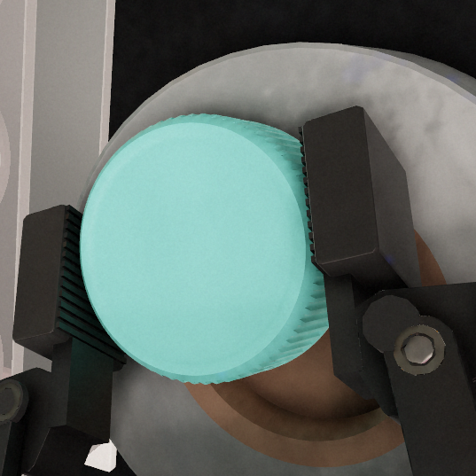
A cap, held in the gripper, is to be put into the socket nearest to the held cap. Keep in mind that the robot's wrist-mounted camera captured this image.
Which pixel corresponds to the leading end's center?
x=230, y=245
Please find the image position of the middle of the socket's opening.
x=296, y=320
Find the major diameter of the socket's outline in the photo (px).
256 px
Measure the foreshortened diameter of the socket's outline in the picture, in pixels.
227 px
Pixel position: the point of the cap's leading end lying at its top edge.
x=240, y=120
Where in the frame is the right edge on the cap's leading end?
x=354, y=258
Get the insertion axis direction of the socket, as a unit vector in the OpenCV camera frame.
[0.43, -0.10, 0.90]
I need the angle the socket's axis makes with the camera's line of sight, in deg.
23 degrees
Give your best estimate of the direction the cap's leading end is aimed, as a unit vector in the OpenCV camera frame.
[0.48, 0.07, 0.87]
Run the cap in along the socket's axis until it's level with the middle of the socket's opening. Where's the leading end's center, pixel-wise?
x=245, y=237
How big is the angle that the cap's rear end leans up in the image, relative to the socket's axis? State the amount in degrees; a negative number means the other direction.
10
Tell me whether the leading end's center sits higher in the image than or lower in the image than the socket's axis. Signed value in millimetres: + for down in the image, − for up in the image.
-11
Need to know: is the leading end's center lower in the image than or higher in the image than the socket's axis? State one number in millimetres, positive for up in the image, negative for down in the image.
11
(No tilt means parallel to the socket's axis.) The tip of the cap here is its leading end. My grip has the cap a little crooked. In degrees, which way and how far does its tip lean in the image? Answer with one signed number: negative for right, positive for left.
-4°
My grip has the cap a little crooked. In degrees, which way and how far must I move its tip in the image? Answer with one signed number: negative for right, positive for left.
4°
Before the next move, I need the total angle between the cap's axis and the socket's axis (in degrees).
10 degrees
